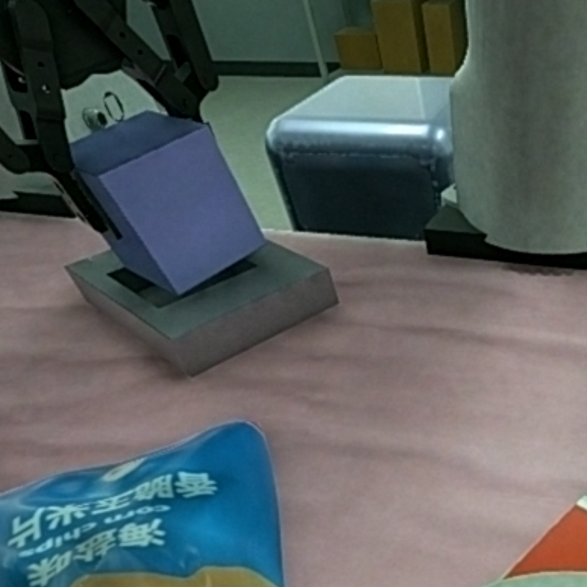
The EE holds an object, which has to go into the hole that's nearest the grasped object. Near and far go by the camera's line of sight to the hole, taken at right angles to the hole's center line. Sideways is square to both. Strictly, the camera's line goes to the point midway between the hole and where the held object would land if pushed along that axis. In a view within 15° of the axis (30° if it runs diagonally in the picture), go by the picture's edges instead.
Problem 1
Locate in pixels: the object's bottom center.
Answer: (196, 255)

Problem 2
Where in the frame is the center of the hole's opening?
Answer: (182, 270)

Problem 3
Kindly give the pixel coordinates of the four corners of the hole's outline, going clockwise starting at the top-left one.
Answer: (105, 274), (201, 237), (258, 265), (158, 309)

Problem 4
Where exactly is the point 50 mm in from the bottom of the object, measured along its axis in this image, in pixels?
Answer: (145, 173)

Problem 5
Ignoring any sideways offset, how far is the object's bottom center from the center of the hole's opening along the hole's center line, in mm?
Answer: 6 mm

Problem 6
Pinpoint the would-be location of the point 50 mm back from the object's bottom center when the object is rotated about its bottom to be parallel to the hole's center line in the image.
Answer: (155, 170)

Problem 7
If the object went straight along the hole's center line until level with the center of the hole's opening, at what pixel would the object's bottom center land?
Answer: (200, 265)

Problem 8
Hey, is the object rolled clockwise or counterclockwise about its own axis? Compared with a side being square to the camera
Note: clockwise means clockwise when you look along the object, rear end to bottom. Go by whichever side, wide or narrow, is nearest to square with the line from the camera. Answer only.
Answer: counterclockwise

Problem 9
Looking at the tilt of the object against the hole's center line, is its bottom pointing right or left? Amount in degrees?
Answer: right, 7 deg

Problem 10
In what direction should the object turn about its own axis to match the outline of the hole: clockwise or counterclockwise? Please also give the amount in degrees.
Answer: clockwise, 1 deg
